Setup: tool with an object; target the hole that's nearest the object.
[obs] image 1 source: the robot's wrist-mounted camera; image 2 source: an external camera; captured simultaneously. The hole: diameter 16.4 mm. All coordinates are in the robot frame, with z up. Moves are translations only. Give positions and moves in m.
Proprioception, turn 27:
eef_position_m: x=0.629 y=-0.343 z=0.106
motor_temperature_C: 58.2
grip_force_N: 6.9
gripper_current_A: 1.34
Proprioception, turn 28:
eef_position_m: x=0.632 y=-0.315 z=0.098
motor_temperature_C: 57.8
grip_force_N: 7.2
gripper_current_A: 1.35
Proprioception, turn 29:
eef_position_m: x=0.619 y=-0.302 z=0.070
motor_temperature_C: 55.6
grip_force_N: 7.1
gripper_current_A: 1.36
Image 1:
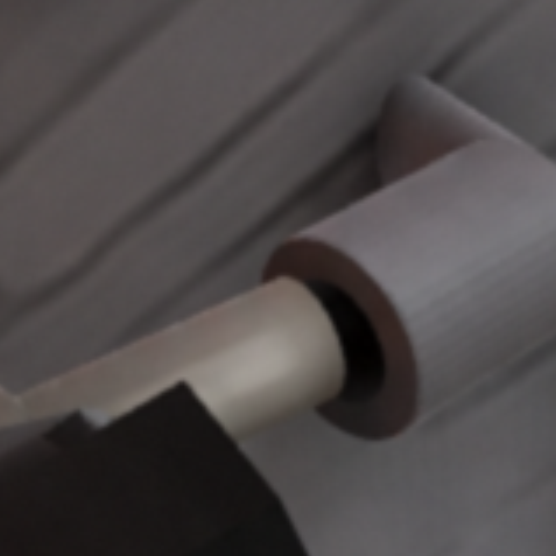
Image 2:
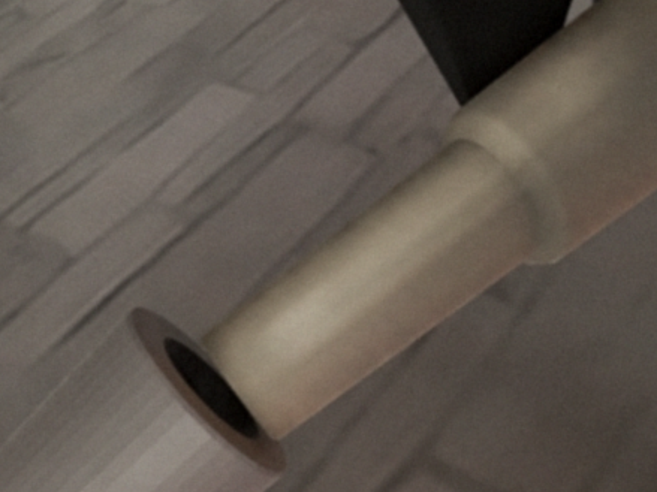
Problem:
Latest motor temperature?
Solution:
55.6 C
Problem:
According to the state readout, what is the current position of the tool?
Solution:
x=0.619 y=-0.302 z=0.070
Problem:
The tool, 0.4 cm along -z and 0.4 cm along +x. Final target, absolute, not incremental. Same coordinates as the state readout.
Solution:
x=0.623 y=-0.302 z=0.066
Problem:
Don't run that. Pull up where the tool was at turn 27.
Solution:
x=0.629 y=-0.343 z=0.106
